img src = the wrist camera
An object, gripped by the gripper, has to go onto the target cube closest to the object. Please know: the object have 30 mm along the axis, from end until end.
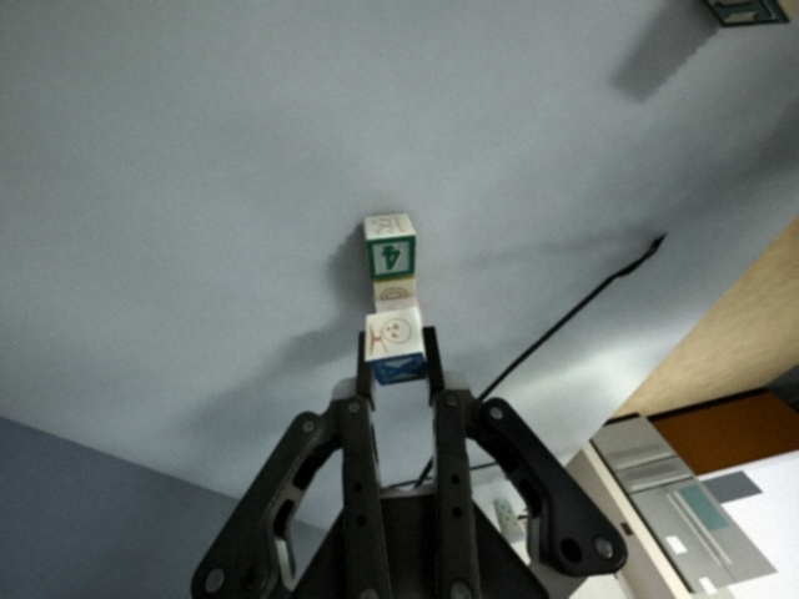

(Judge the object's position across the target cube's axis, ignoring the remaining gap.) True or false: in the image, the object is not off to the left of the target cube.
False
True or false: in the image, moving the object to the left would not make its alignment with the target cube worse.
False
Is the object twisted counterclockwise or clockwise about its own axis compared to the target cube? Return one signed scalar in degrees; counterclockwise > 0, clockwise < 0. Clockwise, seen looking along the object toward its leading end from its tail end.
12
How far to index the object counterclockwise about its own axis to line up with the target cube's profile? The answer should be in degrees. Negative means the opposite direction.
-12
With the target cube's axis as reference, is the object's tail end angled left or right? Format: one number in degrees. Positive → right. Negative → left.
-7
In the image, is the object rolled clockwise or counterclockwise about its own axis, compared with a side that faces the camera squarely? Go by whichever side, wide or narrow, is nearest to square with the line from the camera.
Counterclockwise
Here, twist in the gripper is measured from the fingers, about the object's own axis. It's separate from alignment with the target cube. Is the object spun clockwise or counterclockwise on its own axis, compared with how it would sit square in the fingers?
Counterclockwise
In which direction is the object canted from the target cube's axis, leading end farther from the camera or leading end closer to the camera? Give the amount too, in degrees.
4° closer
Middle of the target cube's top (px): [394, 289]
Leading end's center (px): [396, 325]
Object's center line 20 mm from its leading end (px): [398, 353]
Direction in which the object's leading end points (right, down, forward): [-0.06, -0.73, 0.68]
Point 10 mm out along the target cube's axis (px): [396, 299]
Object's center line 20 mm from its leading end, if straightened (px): [402, 351]
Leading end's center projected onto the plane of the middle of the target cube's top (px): [388, 290]
